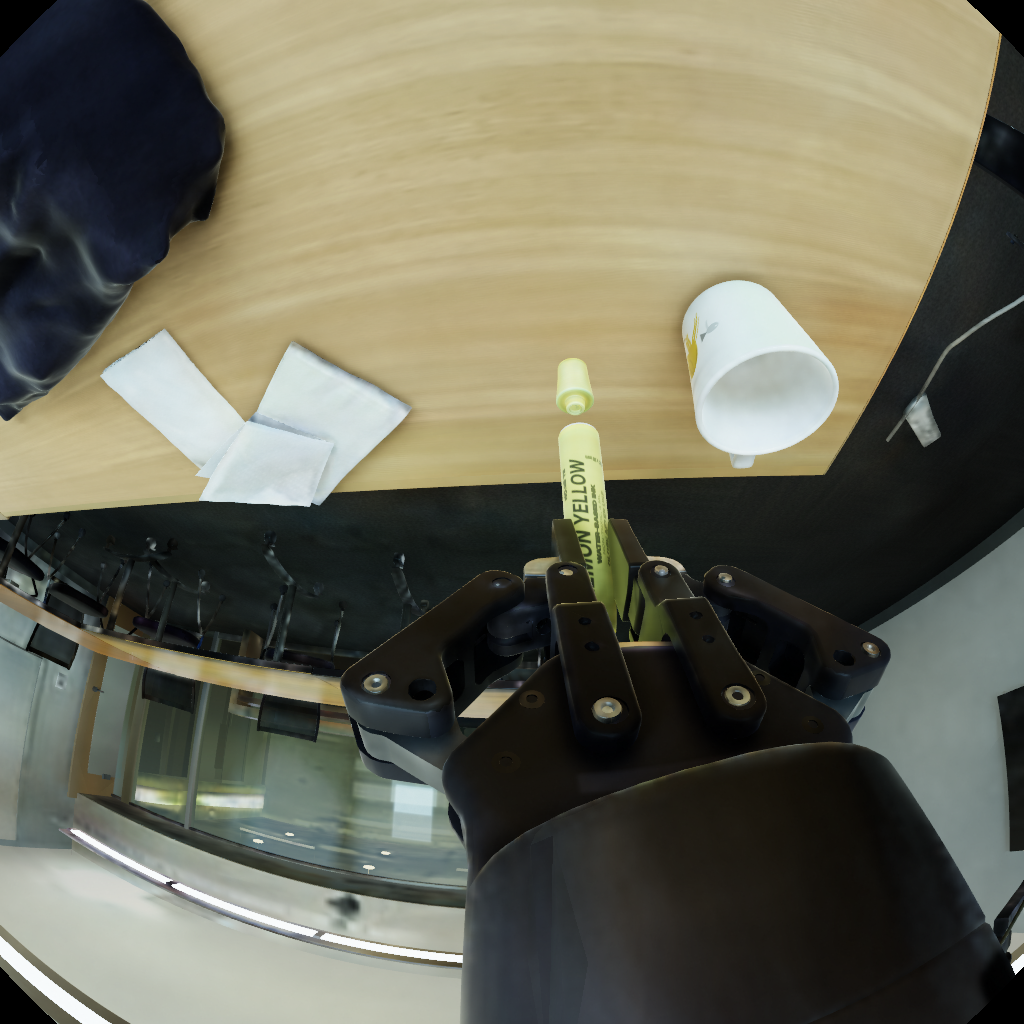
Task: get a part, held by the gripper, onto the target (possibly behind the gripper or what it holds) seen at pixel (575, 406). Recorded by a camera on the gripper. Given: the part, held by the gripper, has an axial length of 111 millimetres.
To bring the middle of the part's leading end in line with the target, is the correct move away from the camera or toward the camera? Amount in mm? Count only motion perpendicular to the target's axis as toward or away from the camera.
2.5 mm away
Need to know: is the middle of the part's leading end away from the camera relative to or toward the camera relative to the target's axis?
toward
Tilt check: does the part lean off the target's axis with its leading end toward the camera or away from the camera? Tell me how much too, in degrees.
1° away
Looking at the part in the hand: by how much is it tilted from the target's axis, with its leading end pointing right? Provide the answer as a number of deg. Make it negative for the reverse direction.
-1
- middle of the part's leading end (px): (578, 435)
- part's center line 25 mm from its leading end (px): (582, 479)
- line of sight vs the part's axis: 48°
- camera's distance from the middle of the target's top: 22.9 cm
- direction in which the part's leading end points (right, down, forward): [0.01, -0.84, 0.55]
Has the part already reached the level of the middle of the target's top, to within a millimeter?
no
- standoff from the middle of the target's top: 20.6 mm
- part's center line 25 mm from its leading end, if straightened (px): (581, 480)
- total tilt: 2°
